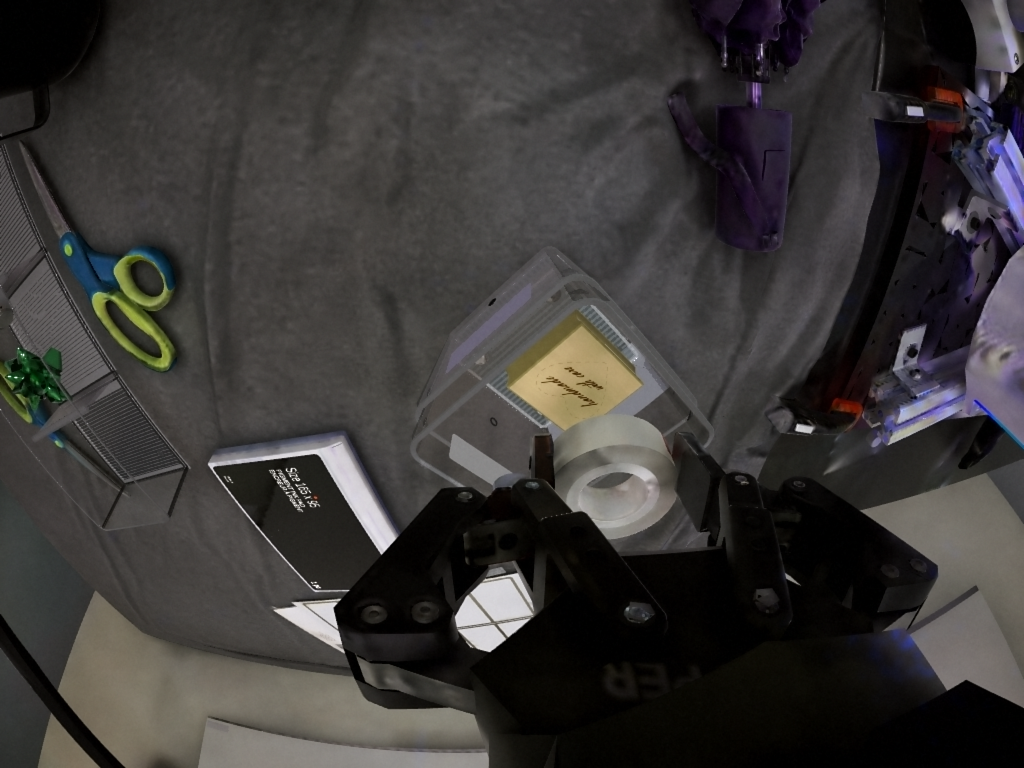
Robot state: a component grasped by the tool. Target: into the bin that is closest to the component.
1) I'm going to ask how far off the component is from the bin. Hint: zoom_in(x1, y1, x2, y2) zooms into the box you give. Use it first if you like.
zoom_in(310, 90, 870, 650)
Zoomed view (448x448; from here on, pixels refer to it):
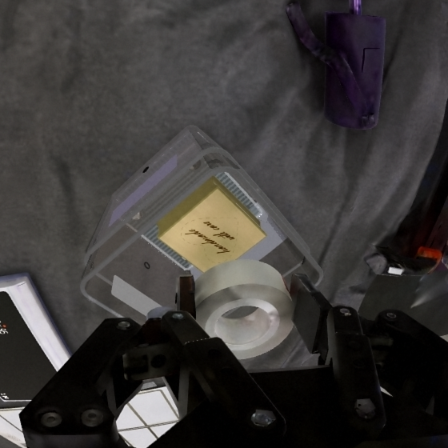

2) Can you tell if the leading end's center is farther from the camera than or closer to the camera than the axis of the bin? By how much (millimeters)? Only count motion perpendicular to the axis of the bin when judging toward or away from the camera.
farther, 11 mm

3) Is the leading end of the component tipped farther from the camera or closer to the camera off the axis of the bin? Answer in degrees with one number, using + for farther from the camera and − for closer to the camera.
5

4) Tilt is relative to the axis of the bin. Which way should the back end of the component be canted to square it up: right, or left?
It should be canted right.

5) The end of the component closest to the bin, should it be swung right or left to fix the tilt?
It should be swung left.

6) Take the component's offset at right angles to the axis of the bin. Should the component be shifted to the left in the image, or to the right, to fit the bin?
It should be shifted to the left.

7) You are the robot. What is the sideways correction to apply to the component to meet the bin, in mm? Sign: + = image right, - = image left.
-12 mm
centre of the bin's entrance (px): (209, 285)
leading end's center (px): (237, 299)
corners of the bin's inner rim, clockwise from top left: (78, 288), (225, 164), (324, 278), (197, 359)
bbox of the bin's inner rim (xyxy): [78, 164, 324, 359]
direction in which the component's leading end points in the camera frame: [0.02, -0.53, 0.85]
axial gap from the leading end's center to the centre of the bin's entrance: 6 mm
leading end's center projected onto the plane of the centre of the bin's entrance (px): (235, 292)
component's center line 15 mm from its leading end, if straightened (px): (243, 321)
